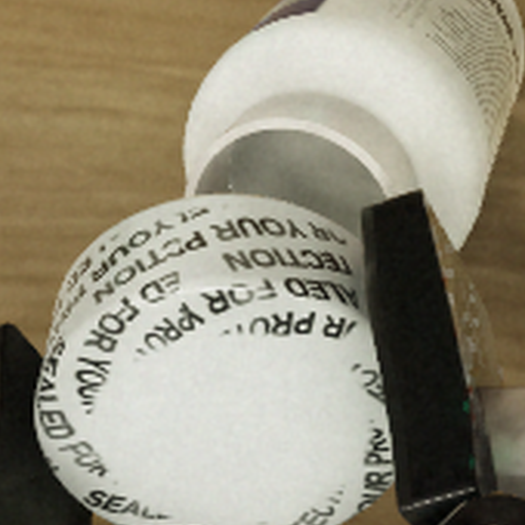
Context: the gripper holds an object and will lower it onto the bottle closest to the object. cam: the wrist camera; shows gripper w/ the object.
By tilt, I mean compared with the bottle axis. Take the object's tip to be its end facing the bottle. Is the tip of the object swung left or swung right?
It's swung left.
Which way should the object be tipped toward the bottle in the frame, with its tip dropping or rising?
dropping
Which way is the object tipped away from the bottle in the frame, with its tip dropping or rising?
rising
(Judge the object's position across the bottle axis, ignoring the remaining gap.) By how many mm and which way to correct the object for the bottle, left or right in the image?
1.3 mm left
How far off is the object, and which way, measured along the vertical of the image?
4.1 mm toward the top
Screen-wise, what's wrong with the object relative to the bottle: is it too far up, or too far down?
It's too far up on the screen.
